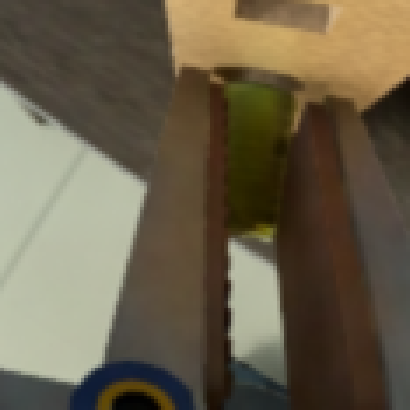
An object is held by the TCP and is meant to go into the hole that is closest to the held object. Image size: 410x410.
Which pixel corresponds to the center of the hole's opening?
(259, 79)

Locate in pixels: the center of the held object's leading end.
(258, 90)

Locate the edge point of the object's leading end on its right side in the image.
(299, 96)

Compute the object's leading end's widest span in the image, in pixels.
81

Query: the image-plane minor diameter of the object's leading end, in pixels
17

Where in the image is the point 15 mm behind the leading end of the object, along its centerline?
(242, 184)

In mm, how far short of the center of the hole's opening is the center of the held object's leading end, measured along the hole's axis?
1 mm

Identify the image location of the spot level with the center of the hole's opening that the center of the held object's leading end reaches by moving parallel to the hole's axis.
(259, 82)

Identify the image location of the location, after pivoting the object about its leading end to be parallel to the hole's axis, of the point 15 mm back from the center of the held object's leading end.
(242, 184)

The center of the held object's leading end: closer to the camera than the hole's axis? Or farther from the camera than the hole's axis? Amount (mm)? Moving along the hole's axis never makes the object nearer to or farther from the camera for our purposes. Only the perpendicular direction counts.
Unclear from this view: somewhere between 6 mm closer and 5 mm farther. I'd look again from closer, or from another side.

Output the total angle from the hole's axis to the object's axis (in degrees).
1

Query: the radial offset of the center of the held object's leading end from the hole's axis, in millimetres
2
